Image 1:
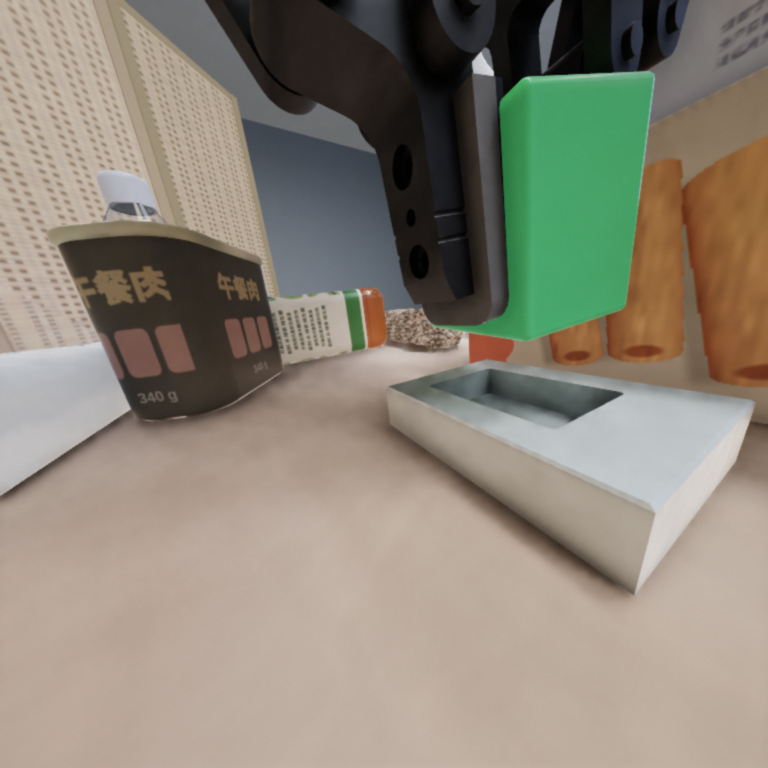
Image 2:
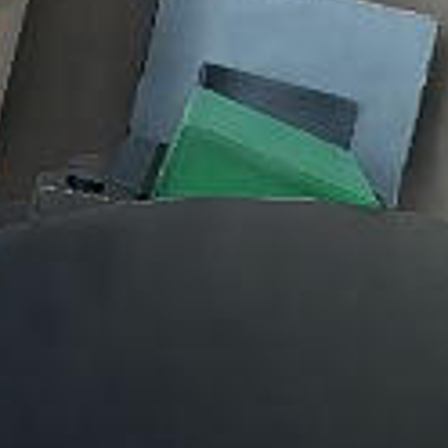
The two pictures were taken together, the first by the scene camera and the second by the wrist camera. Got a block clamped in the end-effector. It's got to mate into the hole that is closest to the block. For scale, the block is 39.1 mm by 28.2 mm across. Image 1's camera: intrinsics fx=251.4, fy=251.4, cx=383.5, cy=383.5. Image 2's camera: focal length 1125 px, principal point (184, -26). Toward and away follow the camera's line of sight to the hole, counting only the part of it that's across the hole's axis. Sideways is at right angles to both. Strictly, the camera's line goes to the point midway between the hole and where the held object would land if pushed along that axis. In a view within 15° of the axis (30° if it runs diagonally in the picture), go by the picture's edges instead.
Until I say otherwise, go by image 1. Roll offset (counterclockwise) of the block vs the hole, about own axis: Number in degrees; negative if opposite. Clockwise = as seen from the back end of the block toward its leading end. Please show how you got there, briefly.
Across its leading end, its midline runs from (466, 334) to (548, 308)
Matched to the hole, that would run from (473, 334) to (540, 308)
So it's rolled about 10° clockwise
Final answer: -10

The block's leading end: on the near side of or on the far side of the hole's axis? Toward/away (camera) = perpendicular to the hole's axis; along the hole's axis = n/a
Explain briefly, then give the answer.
Image 1: leading end at (509, 320), hole at (511, 388)
Image 2: leading end at (228, 224), hole at (255, 187)
Let g be the gap along the axis, d the offset away from image 1's camera, and s the offset to the right in image 1
s ≈ -1.3 mm
In image 1 it looks 19.0 mm out along the axis: 0.94 g + 0.33 d = 19.0
In image 2 it looks 7.5 mm out along the axis: 0.23 g + 0.75 d - 0.62 s = 7.5
Solving: g = 19.1 mm, d = 3.1 mm
Final answer: far side

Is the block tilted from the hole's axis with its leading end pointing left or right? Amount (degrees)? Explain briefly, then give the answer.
Leading end at (509, 320)
30 mm back along its center line: (504, 194)
If it were straight, that would be at (513, 195)
The difference has a component of 9.1 px left
At about 4.8 px/mm, that's 9.1 / 4.8 = 1.9 mm
Its back end leans asin(1.9 / 30) = 4° that way, so its leading end points right
Final answer: right, 4 degrees

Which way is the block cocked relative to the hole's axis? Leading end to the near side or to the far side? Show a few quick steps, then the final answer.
Leading end at (509, 320)
30 mm back along its center line: (504, 194)
If it were straight, that would be at (513, 195)
The difference has a component of 4.5 px to the near side
At about 1.34 px/mm, that's 4.5 / 1.34 = 3.4 mm
Its back end leans asin(3.4 / 30) = 7° that way, so its leading end points to the far side
Final answer: far side

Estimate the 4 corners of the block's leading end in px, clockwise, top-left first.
(430, 328), (499, 308), (628, 309), (527, 344)

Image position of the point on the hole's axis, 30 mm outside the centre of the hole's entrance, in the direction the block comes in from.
(516, 277)

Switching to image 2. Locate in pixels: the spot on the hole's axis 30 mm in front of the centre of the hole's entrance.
(234, 225)

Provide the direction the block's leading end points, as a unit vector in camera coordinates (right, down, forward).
[0.04, -0.03, 1.00]

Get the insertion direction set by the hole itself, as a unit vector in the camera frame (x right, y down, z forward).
[0.17, -0.01, 0.99]

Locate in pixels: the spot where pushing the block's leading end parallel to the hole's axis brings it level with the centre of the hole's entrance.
(241, 200)

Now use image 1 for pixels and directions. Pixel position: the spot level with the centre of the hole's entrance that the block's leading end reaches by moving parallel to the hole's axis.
(507, 385)
